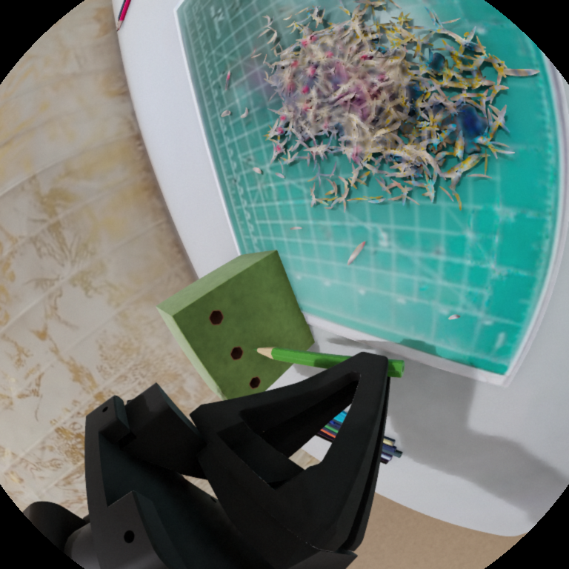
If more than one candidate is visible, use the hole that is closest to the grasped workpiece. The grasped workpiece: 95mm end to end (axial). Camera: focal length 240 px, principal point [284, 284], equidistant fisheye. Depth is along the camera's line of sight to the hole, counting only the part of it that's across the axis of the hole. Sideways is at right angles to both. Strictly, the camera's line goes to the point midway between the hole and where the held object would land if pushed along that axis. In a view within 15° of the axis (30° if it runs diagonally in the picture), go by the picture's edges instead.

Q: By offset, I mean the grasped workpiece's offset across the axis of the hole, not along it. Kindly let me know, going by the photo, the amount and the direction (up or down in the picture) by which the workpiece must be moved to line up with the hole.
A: Down, 7.3 mm
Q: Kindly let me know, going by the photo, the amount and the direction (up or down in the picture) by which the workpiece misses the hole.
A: Up, 7.3 mm
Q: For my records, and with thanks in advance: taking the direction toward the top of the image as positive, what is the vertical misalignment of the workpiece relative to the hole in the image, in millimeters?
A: +7.3 mm
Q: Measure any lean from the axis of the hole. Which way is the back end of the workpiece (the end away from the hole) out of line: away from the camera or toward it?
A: Away from the camera
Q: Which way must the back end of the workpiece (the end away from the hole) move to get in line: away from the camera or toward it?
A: Toward it
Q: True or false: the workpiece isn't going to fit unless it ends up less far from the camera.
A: True
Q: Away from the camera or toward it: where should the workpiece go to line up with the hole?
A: Toward it
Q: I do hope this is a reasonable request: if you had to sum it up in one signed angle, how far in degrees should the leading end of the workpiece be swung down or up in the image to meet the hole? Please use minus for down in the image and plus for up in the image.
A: +8.5°
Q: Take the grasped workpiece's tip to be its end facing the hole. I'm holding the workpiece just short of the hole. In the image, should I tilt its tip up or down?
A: Up
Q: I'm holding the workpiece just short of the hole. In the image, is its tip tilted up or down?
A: Down
